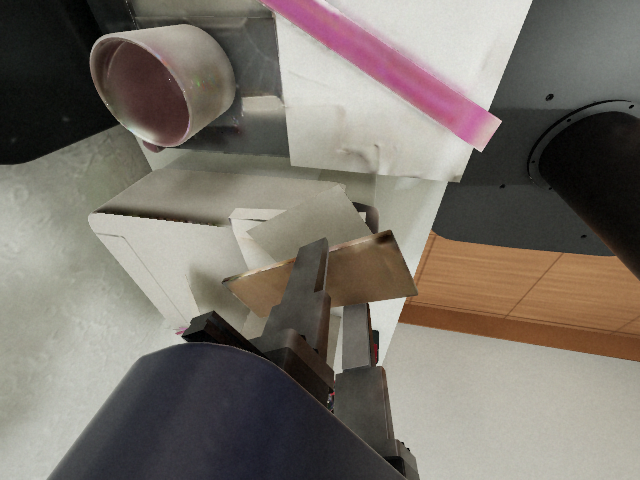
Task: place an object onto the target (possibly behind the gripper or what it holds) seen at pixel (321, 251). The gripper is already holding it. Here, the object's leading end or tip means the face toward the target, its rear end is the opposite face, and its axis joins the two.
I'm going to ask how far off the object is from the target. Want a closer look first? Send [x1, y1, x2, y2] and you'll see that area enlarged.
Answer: [210, 110, 500, 400]
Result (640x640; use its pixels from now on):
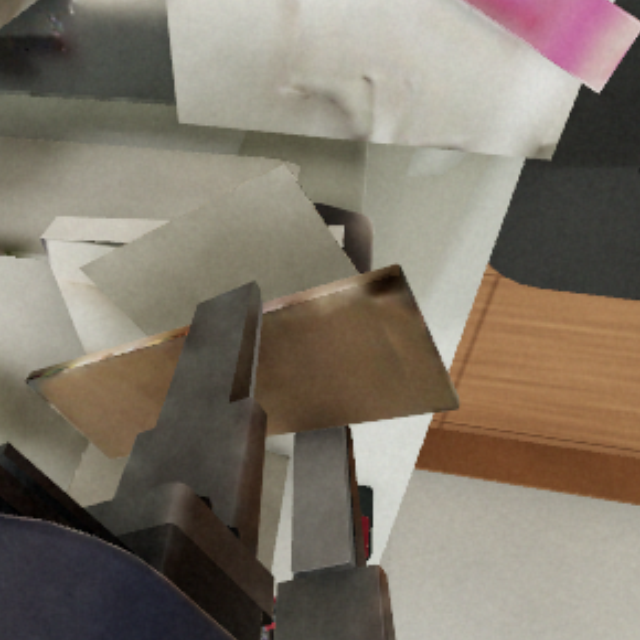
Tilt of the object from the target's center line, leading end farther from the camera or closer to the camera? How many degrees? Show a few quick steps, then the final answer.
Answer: Leading end at (222, 381)
10 mm back along its center line: (215, 404)
If it were straight, that would be at (216, 405)
The difference has a component of 1.0 px closer to the camera
At about 1.77 px/mm, that's 1.0 / 1.77 = 0.6 mm
Its rear end leans asin(0.6 / 10) = 3° that way, so its leading end points farther from the camera
So: 3° farther
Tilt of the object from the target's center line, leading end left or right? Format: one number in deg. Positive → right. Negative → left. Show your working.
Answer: Leading end at (222, 381)
10 mm back along its center line: (215, 404)
If it were straight, that would be at (216, 405)
The difference has a component of 0.7 px left
At about 3.09 px/mm, that's 0.7 / 3.09 = 0.2 mm
Its rear end leans asin(0.2 / 10) = 1° that way, so its leading end points right
So: 1
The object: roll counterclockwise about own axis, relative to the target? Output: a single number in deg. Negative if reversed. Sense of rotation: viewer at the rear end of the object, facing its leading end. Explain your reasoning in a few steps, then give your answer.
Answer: Across its leading end, its midline runs from (73, 414) to (431, 334)
Matched to the target, that would run from (84, 424) to (423, 318)
So it's rolled about 5° clockwise
So: -5
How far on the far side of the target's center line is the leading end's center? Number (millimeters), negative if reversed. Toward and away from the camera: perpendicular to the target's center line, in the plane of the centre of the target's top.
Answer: -9.9
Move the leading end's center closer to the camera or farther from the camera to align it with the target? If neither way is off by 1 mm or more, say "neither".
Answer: farther
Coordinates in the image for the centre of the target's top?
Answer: (245, 313)
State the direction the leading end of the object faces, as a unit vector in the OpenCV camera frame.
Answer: [0.20, -0.61, 0.76]
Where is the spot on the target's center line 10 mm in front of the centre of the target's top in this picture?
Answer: (240, 330)
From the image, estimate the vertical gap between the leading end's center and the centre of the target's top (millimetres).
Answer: 42.9
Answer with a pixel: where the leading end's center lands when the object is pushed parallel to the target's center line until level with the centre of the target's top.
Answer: (246, 295)
